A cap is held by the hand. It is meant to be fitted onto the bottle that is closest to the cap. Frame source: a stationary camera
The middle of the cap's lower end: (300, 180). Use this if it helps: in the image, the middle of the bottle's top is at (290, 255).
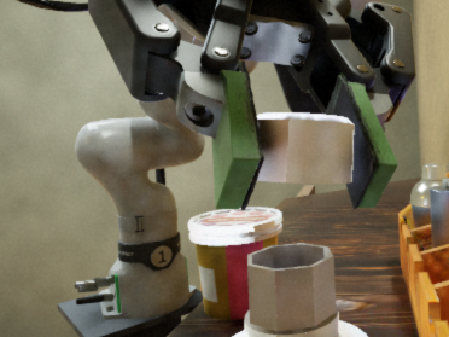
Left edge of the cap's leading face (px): (248, 178)
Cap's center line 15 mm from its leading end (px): (302, 133)
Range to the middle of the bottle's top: 14.8 cm
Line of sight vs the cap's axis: 87 deg
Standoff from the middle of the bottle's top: 22.1 mm
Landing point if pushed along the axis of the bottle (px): (304, 249)
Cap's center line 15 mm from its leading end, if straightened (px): (298, 133)
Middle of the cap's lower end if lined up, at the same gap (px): (286, 183)
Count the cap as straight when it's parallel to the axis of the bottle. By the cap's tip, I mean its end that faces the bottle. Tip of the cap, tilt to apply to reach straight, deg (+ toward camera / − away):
-5°
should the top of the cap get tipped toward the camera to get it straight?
yes
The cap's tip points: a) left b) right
a
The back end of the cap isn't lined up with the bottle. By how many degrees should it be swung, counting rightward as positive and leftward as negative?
-5°
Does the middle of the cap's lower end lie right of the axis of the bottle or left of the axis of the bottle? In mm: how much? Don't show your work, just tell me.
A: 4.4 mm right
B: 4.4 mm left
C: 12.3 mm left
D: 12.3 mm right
A
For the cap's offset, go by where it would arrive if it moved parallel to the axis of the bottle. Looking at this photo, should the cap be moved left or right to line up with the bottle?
It should be moved left.
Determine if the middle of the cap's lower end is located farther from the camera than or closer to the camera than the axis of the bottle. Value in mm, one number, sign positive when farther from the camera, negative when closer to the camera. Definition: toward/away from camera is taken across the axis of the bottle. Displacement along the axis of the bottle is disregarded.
5.3
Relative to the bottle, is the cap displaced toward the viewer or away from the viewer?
Away from the viewer
